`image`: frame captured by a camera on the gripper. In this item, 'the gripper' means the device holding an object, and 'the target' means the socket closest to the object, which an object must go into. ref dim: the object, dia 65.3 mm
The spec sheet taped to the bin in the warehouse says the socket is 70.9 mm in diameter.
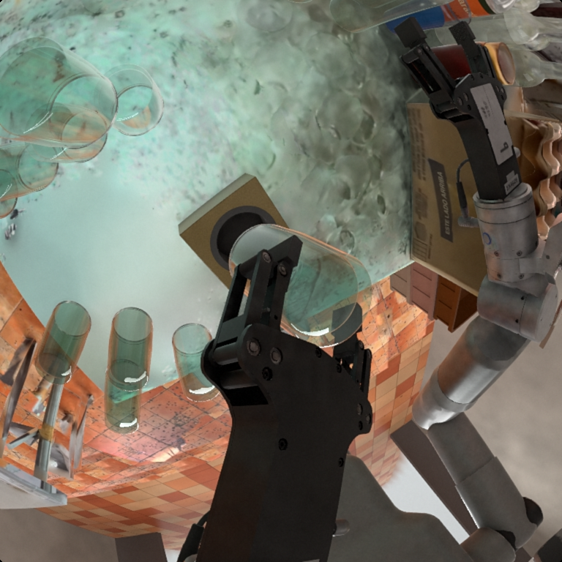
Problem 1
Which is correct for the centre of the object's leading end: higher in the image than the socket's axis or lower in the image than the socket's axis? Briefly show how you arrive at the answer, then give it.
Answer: Leading end at (265, 261), socket at (245, 240)
Gap along the axis ≈ 100.4 mm
Pushed straight in, it lands at (237, 229)
Its miss has a component of 12.4 px toward the top of the picture
Scale that way ≈ 0.79 px/mm
Offset = 12.4 / 0.79 = 15.7 mm
Answer: Higher
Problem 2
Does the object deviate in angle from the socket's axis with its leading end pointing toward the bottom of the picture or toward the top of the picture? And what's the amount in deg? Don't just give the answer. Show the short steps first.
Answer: Leading end at (265, 261)
50 mm back along its center line: (288, 275)
If it were straight, that would be at (288, 288)
The difference has a component of 12.2 px toward the top of the picture
At about 1.25 px/mm, that's 12.2 / 1.25 = 9.8 mm
Its tail end leans asin(9.8 / 50) = 11° that way, so its leading end points toward the bottom of the picture
Answer: Down, 11 deg
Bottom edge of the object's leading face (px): (268, 296)
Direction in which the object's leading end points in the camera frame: [-0.37, -0.26, 0.89]
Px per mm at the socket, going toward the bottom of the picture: 0.8
